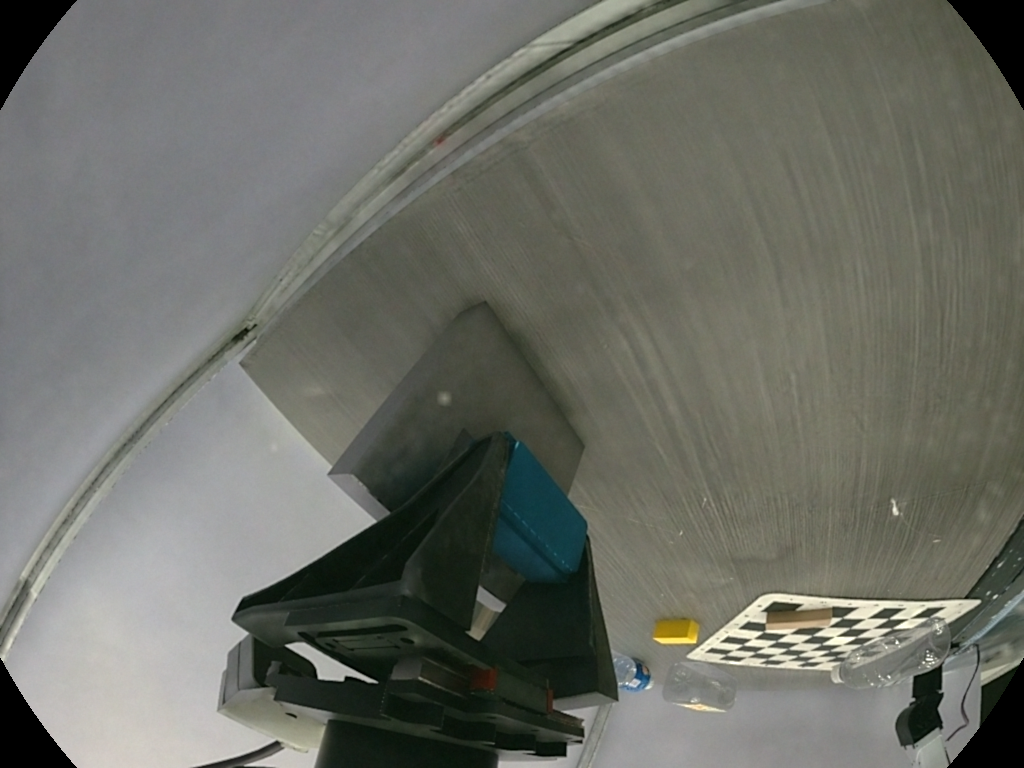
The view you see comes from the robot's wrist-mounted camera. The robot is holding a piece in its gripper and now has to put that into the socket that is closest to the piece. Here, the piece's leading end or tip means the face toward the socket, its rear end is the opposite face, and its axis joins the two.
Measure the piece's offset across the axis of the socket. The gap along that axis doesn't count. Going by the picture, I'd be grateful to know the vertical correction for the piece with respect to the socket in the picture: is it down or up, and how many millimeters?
Up, 4.5 mm

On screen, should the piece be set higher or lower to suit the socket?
higher

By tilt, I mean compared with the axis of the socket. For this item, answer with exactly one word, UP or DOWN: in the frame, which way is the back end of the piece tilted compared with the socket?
UP

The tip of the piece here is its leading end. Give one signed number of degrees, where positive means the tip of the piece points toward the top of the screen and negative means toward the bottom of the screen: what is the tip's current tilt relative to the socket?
-5

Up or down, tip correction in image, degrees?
Up 5°

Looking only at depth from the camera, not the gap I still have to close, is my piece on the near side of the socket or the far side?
It's on the near side.

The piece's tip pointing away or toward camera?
toward

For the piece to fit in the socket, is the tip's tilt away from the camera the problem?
No
